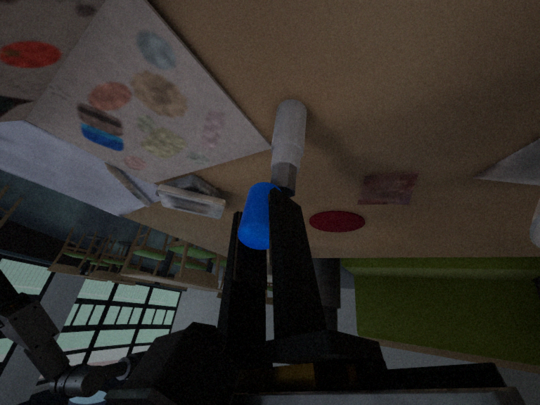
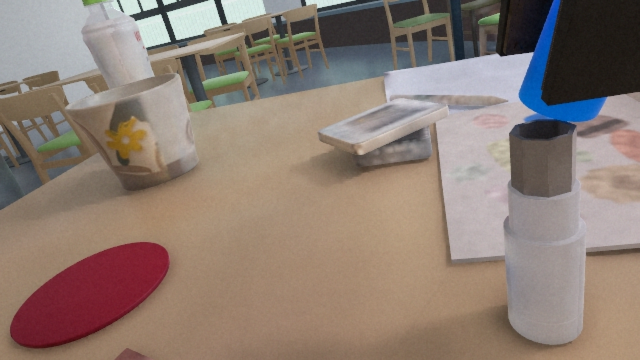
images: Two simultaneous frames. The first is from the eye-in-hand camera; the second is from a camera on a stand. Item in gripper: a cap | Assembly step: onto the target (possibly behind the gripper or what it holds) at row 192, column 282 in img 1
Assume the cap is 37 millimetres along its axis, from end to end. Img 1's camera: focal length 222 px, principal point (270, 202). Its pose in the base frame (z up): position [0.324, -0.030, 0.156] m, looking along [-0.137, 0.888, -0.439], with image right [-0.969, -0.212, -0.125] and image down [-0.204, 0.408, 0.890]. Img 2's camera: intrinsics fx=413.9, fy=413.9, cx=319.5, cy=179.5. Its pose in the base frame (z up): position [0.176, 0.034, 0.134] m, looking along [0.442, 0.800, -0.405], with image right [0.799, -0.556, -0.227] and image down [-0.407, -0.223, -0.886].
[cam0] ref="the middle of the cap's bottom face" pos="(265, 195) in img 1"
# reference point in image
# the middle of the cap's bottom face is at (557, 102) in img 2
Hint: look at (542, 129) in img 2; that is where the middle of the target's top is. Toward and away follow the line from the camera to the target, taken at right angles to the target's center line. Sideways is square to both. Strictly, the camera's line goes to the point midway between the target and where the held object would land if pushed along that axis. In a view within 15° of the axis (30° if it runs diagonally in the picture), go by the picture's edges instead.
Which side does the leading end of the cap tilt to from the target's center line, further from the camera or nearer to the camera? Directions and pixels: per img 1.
Further

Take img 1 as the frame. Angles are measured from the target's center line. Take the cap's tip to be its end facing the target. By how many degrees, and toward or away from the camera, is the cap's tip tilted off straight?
21 degrees, away from the camera.

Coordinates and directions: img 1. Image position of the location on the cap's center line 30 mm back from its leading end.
(259, 228)

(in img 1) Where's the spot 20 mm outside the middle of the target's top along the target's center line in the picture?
(279, 218)

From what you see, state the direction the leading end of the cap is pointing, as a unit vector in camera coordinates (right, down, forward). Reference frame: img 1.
[0.10, -0.67, 0.74]

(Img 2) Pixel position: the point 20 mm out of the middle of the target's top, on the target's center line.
(541, 65)

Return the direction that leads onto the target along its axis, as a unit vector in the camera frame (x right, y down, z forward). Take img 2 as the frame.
[0.23, 0.89, 0.41]

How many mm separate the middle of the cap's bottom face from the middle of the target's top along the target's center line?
4.8 mm

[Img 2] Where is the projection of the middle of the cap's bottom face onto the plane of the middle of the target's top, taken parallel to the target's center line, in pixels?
(557, 116)

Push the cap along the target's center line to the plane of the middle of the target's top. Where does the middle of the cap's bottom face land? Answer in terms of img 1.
(266, 189)
